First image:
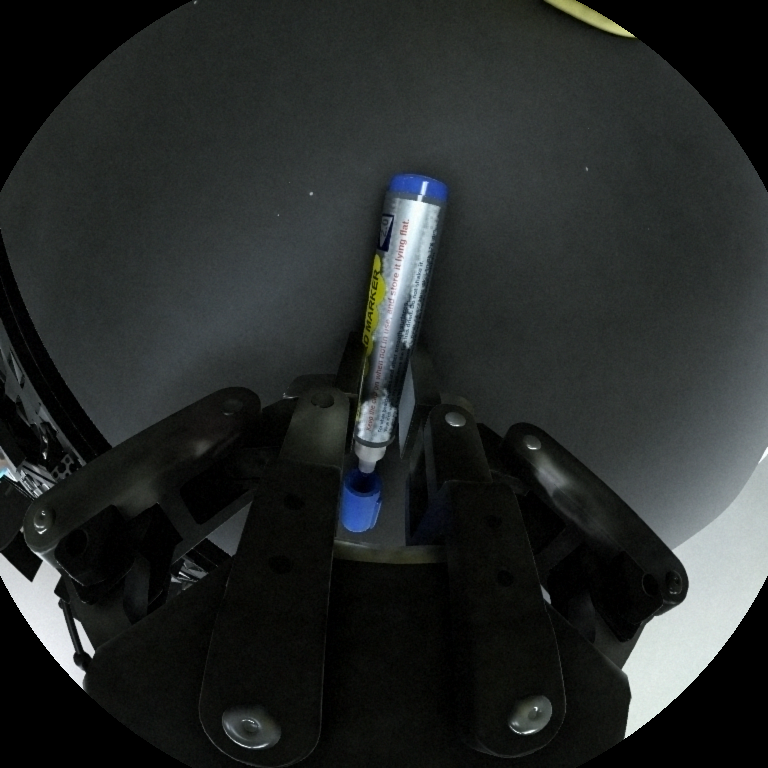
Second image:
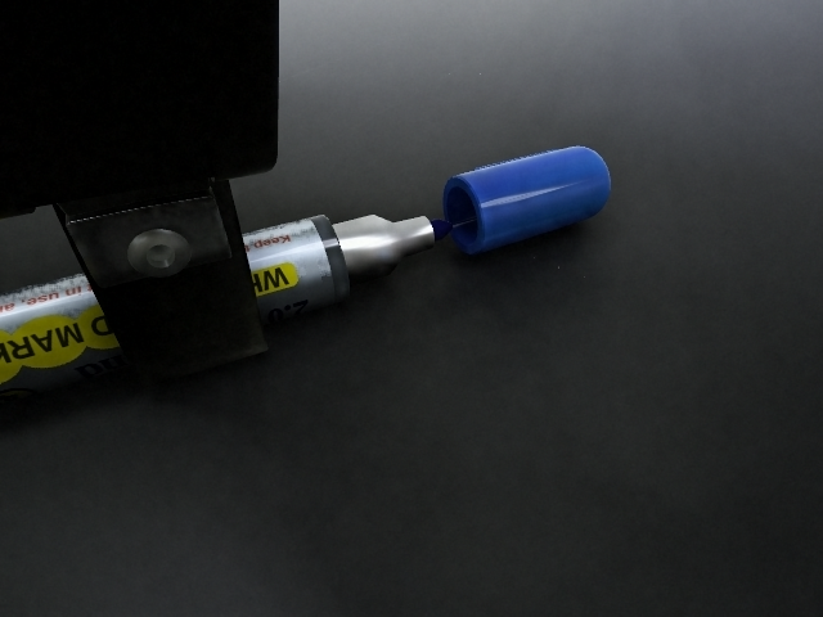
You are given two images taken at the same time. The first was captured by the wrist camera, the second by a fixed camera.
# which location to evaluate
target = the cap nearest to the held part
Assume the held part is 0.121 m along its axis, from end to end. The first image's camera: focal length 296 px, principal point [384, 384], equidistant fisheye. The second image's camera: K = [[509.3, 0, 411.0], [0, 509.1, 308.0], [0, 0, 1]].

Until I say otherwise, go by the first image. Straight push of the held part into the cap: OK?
Yes. It's lined up and straight, so push it straight in.
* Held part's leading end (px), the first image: [364, 475]
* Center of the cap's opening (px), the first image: [363, 481]
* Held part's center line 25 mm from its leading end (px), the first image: [372, 437]
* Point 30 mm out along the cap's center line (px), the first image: [371, 434]
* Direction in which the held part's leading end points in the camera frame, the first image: [-0.16, 0.83, 0.53]
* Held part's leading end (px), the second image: [452, 225]
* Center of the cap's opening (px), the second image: [461, 216]
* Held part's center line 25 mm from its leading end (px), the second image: [345, 254]
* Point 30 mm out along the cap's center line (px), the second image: [331, 253]
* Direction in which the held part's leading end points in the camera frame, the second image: [0.90, -0.29, 0.32]
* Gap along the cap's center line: 0.0020 m
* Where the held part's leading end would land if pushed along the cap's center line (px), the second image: [460, 223]
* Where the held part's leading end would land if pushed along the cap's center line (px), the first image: [364, 478]
